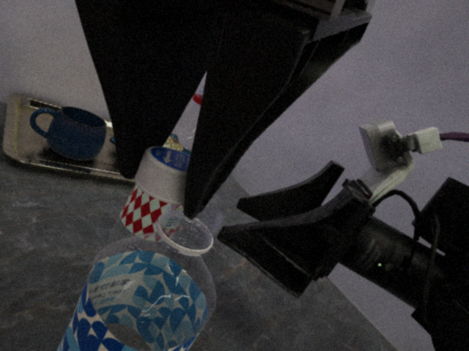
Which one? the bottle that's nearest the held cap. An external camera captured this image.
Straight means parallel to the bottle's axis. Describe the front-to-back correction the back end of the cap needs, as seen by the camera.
Leaning toward the camera

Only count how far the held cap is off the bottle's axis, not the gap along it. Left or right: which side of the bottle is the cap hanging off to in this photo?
left

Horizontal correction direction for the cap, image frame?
right

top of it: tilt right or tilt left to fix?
right

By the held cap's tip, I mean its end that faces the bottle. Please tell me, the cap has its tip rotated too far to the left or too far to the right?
Too far to the right.

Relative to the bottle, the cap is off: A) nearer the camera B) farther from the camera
A
